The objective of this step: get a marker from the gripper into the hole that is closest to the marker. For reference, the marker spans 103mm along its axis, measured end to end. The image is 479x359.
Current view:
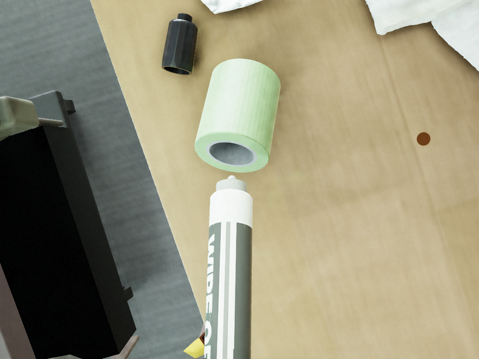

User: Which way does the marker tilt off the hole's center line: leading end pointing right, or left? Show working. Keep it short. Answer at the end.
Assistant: Leading end at [231, 175]
50 mm back along its center line: [228, 293]
If it were straight, that would be at [209, 289]
The difference has a component of 20.0 px right
At about 2.61 px/mm, that's 20.0 / 2.61 = 7.7 mm
Its rear end leans asin(7.7 / 50) = 9° that way, so its leading end points left
So: left

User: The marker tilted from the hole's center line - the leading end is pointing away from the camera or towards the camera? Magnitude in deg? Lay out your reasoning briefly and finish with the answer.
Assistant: If it were straight, the marker would be seen about 63° from end-on
It's seen about 66° from end-on
Its rear end leans 66 - 63 = 3° away from the camera, so its leading end points towards the camera
So: 3° towards

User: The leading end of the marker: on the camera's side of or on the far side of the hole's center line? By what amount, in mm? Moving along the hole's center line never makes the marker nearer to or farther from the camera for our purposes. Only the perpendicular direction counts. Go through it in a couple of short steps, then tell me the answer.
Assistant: Leading end at [231, 175], hole at [231, 154]
Gap along the axis ≈ 13.8 mm
Pushed straight in, it lands at [237, 148]
Its miss has a component of 6.6 px towards the camera
Scale that way ≈ 1.13 px/mm
Offset = 6.6 / 1.13 = 5.8 mm
So: 5.8 mm to the camera's side
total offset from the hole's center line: 6.2 mm
